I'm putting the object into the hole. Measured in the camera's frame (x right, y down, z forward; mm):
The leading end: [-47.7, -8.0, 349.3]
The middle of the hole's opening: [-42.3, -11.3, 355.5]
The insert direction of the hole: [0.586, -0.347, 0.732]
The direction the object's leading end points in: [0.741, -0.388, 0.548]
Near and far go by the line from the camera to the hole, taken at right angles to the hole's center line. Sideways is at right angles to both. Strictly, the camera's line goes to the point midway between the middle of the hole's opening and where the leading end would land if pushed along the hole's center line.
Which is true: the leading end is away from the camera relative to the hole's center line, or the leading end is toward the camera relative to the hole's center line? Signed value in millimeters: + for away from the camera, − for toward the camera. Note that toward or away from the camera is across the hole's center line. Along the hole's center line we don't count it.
0.4

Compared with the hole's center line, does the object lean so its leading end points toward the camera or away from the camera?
toward

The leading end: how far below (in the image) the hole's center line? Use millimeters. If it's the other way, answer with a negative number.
0.2
